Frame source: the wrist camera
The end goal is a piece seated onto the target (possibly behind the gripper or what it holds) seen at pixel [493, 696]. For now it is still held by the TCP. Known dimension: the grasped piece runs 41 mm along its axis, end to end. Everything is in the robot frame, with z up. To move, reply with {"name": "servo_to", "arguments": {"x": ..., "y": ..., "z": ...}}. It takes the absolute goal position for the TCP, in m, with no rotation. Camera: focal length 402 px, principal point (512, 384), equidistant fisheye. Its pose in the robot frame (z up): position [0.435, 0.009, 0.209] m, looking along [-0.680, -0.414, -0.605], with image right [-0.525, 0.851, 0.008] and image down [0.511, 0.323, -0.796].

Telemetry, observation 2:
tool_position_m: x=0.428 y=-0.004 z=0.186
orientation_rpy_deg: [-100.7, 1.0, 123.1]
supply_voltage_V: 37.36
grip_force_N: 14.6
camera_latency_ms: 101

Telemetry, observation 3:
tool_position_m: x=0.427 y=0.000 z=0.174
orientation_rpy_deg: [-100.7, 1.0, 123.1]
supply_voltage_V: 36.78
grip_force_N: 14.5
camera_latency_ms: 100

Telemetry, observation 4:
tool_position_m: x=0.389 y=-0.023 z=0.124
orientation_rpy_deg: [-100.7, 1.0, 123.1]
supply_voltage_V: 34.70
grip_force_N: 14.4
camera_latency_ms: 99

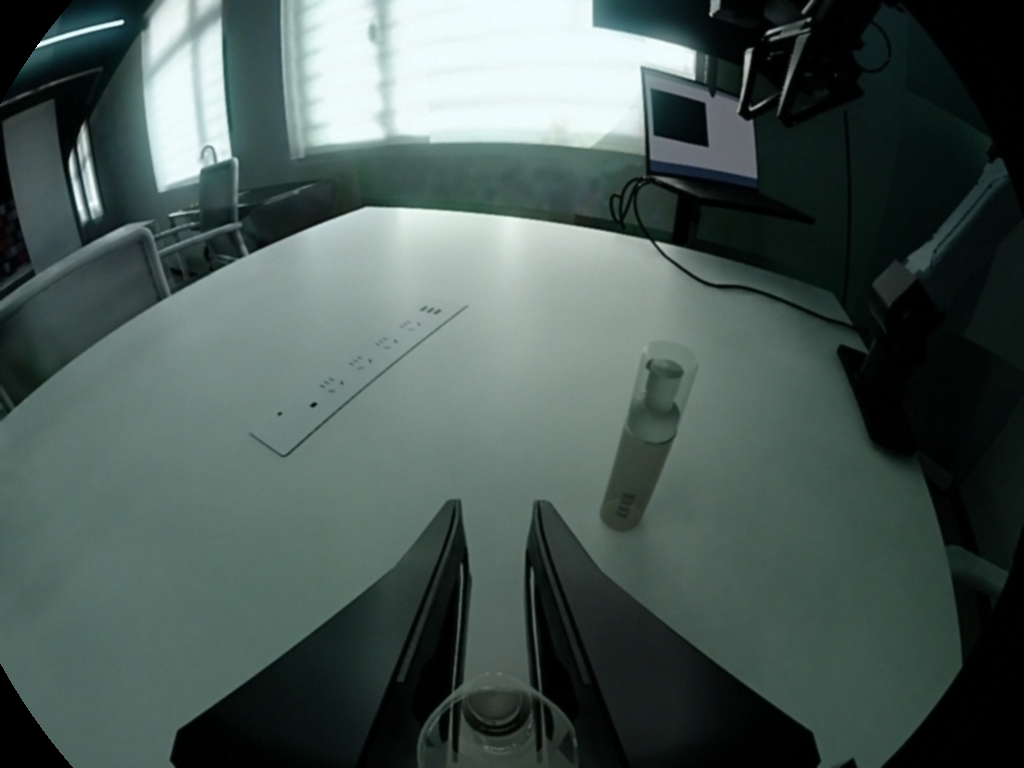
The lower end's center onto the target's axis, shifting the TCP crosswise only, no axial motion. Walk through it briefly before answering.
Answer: Now at x=0.389 y=-0.023 z=0.124
Move by x=-0.006 y=-0.004 z=0.000
x: 0.389 - 0.006 = 0.383
y: -0.023 - 0.004 = -0.027
z: 0.124 + 0.000 = 0.124
Final answer: {"name": "servo_to", "arguments": {"x": 0.383, "y": -0.027, "z": 0.124}}
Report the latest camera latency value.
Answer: 99 ms
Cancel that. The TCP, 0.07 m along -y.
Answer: {"name": "servo_to", "arguments": {"x": 0.389, "y": -0.093, "z": 0.124}}
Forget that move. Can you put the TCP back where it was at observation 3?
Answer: {"name": "servo_to", "arguments": {"x": 0.427, "y": 0.000, "z": 0.174}}
